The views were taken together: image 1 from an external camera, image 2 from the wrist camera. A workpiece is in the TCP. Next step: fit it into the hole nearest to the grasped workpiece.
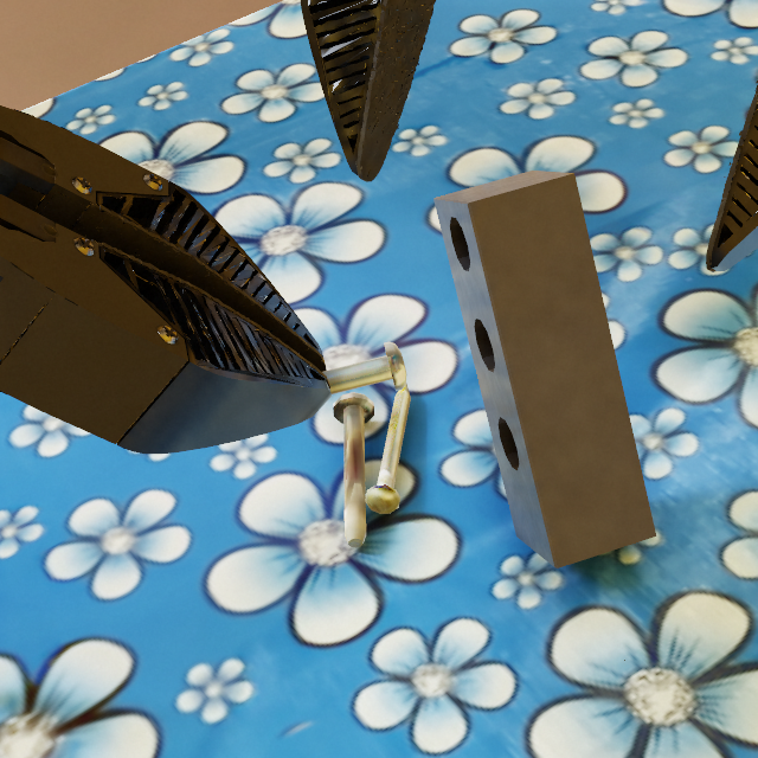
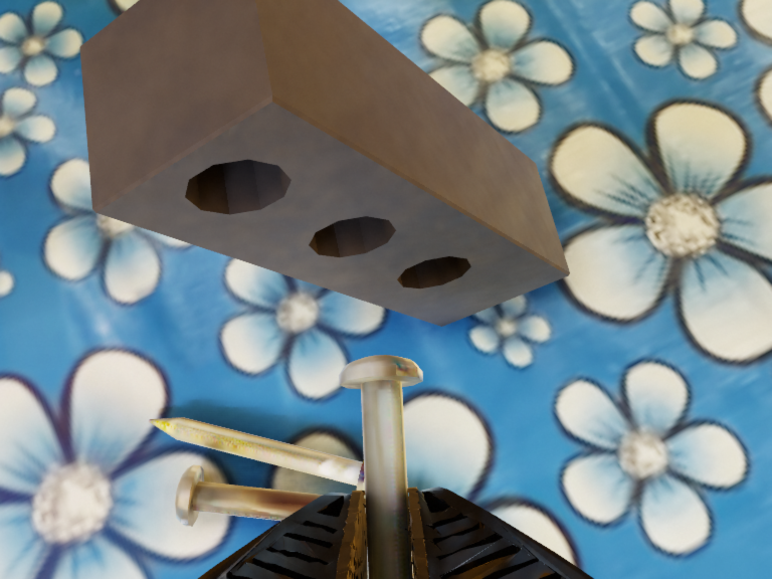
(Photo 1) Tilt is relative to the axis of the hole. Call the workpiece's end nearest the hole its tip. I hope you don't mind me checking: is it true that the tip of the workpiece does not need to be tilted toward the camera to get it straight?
Yes
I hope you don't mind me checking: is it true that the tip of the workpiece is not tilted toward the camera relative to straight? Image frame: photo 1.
No
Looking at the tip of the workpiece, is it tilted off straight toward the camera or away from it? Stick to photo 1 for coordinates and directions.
Toward
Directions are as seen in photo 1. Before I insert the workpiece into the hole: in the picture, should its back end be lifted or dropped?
Dropped
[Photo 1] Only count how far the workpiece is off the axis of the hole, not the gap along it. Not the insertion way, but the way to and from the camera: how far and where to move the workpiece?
1.6 mm farther from the camera
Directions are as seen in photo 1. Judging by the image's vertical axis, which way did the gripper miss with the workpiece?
Up
